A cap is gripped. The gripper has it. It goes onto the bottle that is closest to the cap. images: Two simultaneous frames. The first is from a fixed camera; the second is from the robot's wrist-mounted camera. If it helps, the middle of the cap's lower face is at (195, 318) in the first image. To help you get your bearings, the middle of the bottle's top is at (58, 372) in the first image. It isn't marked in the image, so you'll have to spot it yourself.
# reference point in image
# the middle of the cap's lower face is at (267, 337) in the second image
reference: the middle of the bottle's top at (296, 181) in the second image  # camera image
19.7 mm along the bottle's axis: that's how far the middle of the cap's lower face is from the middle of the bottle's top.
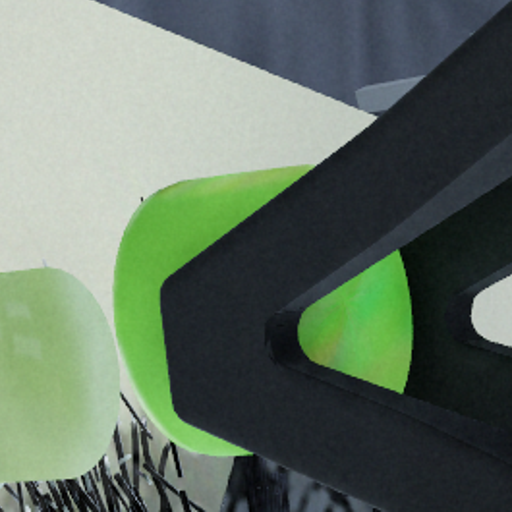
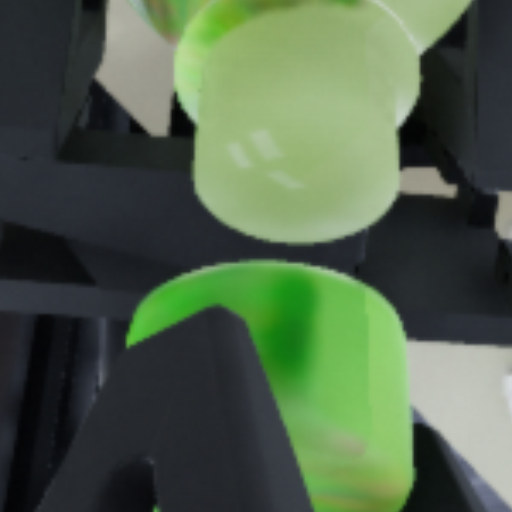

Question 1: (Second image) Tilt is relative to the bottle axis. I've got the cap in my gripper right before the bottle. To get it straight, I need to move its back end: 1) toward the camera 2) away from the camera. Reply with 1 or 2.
1

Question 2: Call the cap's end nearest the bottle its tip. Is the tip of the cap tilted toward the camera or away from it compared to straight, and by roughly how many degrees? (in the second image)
Toward the camera, 2°

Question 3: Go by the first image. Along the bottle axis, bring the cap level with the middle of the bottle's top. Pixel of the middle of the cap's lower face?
(53, 335)

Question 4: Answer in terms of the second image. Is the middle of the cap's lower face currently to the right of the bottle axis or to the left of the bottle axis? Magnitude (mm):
left, 3.0 mm

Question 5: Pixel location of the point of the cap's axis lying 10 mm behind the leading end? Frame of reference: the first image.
(271, 307)

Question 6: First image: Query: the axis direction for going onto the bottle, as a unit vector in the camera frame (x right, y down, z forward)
[-0.76, 0.17, 0.63]

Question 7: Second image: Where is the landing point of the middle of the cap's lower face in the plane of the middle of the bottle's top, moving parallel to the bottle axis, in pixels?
(271, 197)

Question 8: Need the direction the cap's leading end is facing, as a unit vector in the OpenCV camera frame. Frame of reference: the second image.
[-0.01, -0.82, 0.57]

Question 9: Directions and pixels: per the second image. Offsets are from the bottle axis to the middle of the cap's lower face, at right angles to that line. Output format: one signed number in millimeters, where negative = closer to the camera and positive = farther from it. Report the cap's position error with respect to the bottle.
3.0

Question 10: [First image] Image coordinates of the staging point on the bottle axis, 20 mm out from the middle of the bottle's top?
(203, 357)
